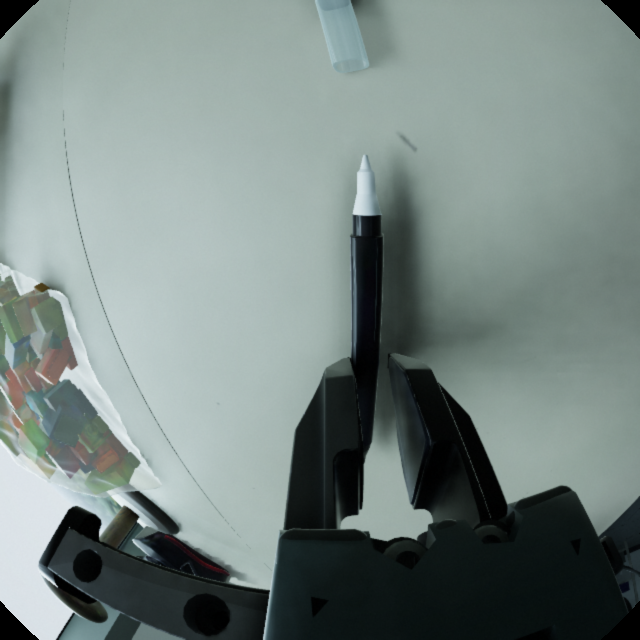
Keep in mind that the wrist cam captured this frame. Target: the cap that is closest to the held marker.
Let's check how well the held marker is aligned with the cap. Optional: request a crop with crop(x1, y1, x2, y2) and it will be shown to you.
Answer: crop(230, 0, 500, 270)
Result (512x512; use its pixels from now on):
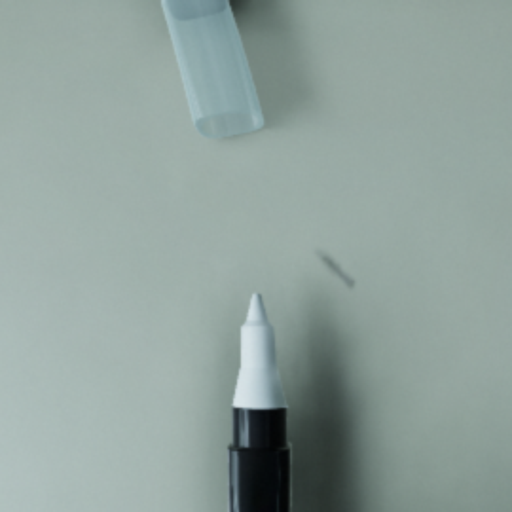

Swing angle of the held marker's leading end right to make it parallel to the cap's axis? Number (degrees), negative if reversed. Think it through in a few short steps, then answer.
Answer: Leading end at x=256, y=291
30 mm back along its center line: x=260, y=486
If it were straight, that would be at x=287, y=484
The difference has a component of 27.2 px left
At about 6.39 px/mm, that's 27.2 / 6.39 = 4.3 mm
Its tail end leans asin(4.3 / 30) = 8° that way, so its leading end points right
Answer: -8

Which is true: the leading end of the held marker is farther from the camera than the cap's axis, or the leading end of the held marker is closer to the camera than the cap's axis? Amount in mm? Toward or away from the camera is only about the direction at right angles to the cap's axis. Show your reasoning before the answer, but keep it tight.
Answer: Leading end at x=256, y=291, cap at x=230, y=124
Gap along the axis ≈ 29.2 mm
Pushed straight in, it lands at x=217, y=117
Its miss has a component of 8.6 px closer to the camera
Scale that way ≈ 2.39 px/mm
Offset = 8.6 / 2.39 = 3.6 mm
Answer: Closer, 3.6 mm

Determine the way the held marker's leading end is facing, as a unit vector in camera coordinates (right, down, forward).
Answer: [-0.05, -0.90, -0.44]

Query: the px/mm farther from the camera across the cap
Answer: 2.3

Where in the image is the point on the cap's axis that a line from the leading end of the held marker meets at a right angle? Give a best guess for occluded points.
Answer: x=267, y=292
